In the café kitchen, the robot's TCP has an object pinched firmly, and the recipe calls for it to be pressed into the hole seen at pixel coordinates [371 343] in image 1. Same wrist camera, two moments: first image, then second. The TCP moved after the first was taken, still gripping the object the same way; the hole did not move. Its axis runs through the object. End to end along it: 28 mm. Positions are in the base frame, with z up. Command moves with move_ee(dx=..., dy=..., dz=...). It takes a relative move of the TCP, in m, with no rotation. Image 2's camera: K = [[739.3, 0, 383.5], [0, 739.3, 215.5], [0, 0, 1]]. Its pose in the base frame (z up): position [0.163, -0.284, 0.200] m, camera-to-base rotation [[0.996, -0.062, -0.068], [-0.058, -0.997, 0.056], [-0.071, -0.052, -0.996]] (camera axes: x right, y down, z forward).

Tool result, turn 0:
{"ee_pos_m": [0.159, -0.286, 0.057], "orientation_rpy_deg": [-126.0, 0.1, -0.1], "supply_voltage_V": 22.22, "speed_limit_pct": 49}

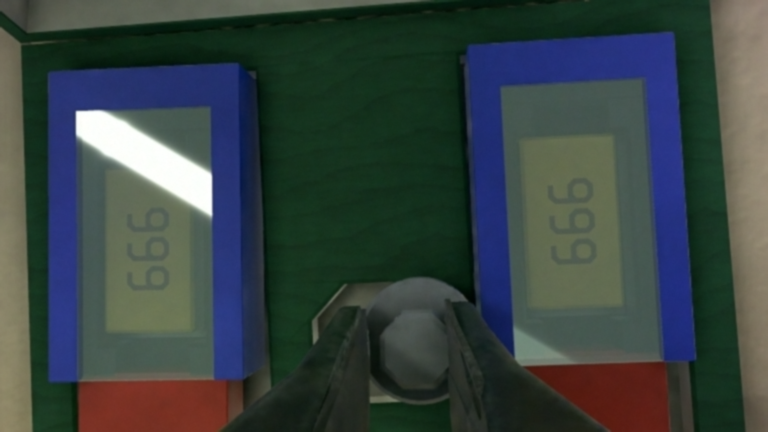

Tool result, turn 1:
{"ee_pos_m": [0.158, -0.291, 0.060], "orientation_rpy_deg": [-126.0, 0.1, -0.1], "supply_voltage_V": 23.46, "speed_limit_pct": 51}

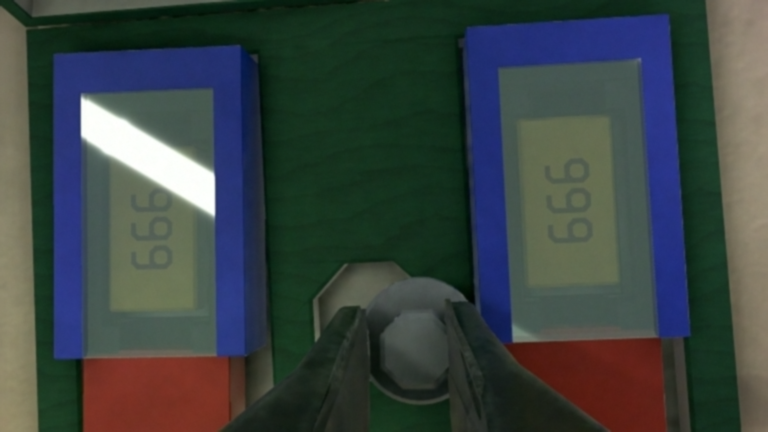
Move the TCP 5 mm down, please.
move_ee(dx=0.000, dy=0.000, dz=-0.005)
